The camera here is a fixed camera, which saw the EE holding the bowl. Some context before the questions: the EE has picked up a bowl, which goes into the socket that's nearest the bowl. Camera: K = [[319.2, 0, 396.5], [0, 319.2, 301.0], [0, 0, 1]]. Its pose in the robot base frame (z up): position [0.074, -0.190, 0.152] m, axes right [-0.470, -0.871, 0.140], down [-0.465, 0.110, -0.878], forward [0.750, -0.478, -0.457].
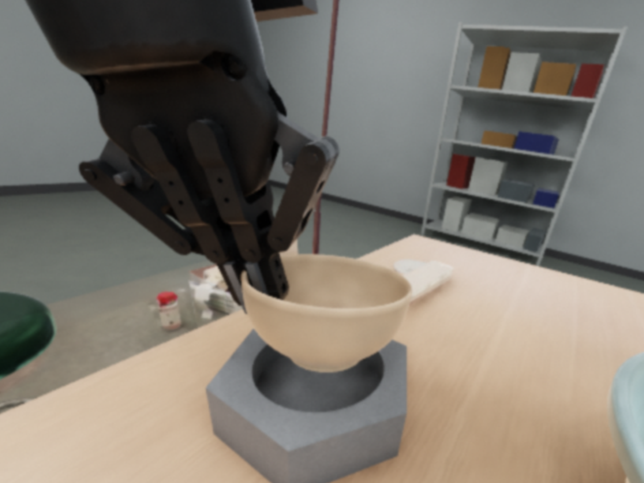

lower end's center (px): (326, 351)
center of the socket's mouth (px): (321, 363)
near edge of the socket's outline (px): (318, 412)
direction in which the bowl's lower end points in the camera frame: [-0.15, 0.92, 0.36]
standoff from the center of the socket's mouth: 0.26 cm
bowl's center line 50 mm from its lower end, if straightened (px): (329, 283)
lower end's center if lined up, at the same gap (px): (321, 360)
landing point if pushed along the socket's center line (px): (326, 354)

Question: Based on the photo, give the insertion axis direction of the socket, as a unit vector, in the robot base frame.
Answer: [0.00, 0.00, -1.00]

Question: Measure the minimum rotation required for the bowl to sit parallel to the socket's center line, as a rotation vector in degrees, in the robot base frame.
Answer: [-3, -5, 0]

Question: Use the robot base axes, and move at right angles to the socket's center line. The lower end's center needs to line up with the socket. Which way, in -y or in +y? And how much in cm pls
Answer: +y, 0.56 cm

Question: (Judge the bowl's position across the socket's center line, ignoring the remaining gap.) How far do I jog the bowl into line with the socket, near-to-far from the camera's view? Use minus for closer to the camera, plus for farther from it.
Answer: -9.3 mm

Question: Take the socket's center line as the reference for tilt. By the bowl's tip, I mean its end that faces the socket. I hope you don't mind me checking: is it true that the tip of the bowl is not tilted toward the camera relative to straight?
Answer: No

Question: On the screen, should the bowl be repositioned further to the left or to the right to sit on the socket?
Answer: It should be repositioned further to the left.

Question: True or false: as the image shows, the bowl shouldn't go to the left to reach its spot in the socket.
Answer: False

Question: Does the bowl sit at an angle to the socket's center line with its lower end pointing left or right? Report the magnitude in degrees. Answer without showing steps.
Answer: left, 1°
